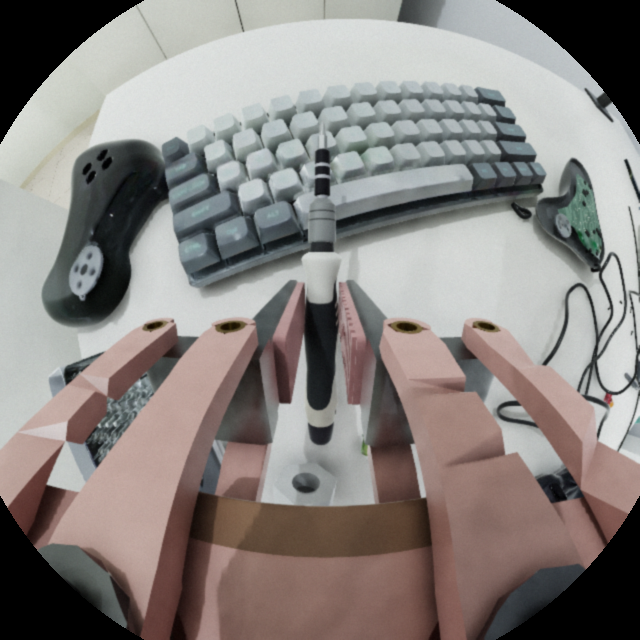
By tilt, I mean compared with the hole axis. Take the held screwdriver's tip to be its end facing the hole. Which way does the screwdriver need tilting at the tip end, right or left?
Left

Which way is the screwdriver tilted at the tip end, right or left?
Right

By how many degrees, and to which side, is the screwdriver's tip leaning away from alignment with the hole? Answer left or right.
4 degrees, right

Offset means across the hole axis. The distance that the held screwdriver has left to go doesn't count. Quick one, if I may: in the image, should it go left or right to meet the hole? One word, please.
left

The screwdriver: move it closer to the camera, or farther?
Closer
